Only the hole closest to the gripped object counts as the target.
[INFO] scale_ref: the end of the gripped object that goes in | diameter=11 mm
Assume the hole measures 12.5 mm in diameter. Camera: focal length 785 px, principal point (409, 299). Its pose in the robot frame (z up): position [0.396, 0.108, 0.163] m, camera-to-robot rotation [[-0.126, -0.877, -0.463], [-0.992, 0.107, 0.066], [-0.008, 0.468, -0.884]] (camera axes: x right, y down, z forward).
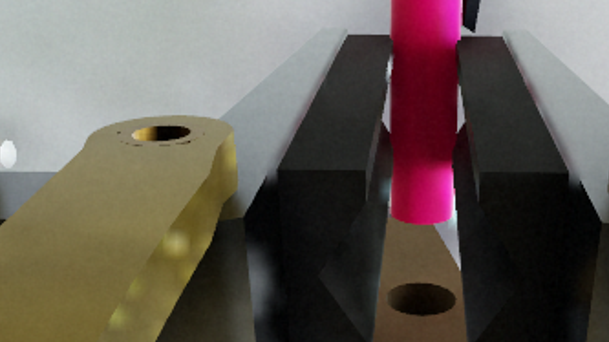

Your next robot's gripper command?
Move the gripped object 4.3 mm towards the camera. Then slide it straight in.
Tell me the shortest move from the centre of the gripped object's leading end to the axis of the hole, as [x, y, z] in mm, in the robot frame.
[0.0, -0.3, 4.3]
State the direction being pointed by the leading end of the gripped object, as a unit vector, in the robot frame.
[-0.99, 0.14, 0.01]
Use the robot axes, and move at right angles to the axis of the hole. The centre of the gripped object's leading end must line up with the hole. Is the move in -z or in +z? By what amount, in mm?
4.3 mm +z
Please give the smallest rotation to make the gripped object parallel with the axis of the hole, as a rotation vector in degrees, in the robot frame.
[0, -1, -1]
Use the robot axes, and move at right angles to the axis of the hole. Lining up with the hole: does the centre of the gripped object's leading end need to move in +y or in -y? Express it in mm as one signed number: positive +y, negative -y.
-0.3
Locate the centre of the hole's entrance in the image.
(420, 298)
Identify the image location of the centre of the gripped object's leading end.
(421, 213)
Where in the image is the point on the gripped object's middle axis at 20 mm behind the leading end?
(424, 97)
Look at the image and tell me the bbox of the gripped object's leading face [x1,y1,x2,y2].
[390, 202, 453, 224]
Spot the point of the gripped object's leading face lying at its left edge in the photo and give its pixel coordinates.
(390, 212)
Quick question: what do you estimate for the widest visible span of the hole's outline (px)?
70
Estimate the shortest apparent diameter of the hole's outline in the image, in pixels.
33
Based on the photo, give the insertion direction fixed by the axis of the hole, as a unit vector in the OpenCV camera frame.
[-0.03, 0.88, 0.47]
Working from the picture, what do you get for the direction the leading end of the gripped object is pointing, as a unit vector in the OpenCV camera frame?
[-0.01, 0.89, 0.46]
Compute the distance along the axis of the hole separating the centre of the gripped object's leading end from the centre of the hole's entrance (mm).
14.5
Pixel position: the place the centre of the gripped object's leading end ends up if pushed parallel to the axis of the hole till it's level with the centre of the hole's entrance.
(419, 287)
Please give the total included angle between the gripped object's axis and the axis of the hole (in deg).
1.1
